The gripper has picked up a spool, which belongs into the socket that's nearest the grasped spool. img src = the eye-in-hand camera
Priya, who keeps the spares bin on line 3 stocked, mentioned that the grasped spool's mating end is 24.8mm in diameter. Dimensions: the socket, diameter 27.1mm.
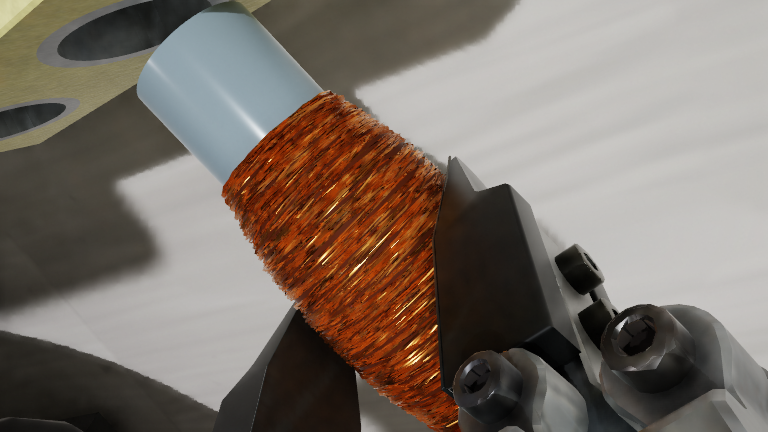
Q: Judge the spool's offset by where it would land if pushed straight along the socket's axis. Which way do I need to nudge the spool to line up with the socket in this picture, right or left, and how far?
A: Left, 7.2 mm
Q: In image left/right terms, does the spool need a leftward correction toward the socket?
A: Yes
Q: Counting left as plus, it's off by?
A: -7.2 mm
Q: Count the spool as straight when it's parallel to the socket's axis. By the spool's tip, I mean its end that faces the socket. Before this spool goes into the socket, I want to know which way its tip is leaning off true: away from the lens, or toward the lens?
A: Away from the lens
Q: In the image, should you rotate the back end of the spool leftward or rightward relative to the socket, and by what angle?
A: Leftward, 19°
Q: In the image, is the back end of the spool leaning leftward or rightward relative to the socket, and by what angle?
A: Rightward, 19°
